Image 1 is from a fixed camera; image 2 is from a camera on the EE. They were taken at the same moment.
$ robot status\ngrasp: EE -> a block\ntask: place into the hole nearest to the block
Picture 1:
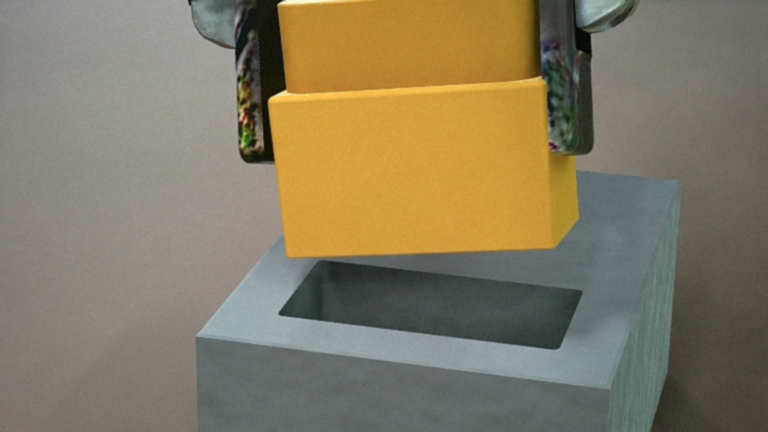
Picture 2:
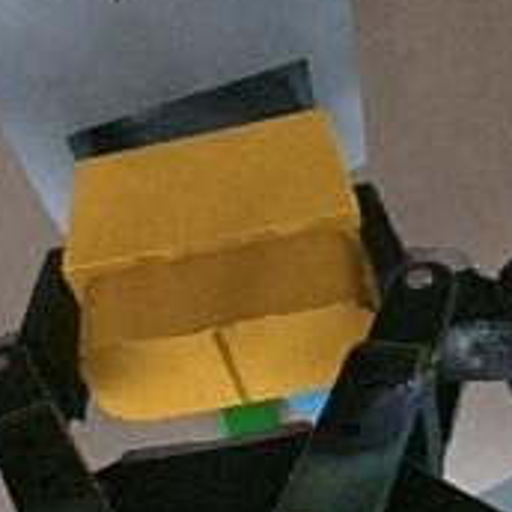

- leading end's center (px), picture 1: (434, 238)
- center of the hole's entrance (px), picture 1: (432, 302)
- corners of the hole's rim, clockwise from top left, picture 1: (318, 259), (583, 290), (558, 350), (276, 315)
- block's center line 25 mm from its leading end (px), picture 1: (424, 131)
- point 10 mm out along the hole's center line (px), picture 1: (433, 262)
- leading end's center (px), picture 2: (213, 183)
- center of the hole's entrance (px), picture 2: (200, 142)
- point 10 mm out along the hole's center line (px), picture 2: (209, 168)
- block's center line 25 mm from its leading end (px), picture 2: (220, 254)
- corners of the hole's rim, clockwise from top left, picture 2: (63, 136), (306, 57), (321, 146), (106, 218)
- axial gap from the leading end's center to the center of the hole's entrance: 15.8 mm
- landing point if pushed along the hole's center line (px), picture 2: (199, 141)
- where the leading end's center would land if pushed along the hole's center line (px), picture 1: (432, 301)

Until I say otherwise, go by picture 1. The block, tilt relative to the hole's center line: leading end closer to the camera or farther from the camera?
closer

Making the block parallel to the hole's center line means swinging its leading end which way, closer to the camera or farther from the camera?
farther

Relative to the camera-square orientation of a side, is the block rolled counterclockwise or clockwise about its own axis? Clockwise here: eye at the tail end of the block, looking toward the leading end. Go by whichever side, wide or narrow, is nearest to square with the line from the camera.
clockwise

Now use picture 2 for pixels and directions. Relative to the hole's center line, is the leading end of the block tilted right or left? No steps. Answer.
right

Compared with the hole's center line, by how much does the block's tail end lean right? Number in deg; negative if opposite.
-9

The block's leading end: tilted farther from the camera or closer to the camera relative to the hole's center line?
farther
